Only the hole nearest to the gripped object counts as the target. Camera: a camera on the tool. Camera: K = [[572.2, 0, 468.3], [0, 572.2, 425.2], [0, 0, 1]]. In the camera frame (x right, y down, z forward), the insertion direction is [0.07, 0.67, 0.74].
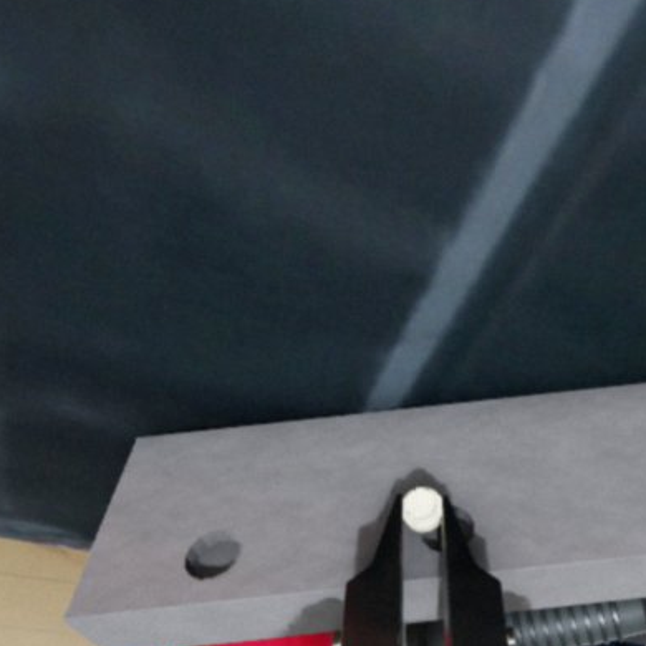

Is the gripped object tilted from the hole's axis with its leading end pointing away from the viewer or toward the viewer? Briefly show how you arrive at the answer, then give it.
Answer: If it were straight, the gripped object would be seen about 35° from end-on
It's seen about 16° from end-on
Its back end leans 35 - 16 = 19° toward the viewer, so its leading end points away from the viewer
=> Away

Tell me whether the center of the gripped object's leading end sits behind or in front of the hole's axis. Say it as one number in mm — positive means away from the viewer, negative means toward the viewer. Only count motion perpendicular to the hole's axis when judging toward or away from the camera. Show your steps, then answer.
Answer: Leading end at (424, 512), hole at (447, 528)
Gap along the axis ≈ 4.2 mm
Pushed straight in, it lands at (426, 520)
Its miss has a component of 12.0 px away from the viewer
Scale that way ≈ 2.9 px/mm
Offset = 12.0 / 2.9 = 4.1 mm
=> 4.1

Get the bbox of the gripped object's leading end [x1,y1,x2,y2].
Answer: [403, 492, 444, 532]

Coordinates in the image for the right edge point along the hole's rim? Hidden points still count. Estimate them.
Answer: (474, 522)

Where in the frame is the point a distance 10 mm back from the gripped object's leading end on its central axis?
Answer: (420, 502)

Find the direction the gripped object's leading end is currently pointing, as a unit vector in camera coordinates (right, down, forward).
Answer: [0.04, 0.40, 0.92]

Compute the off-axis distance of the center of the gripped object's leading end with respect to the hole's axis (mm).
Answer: 6.9
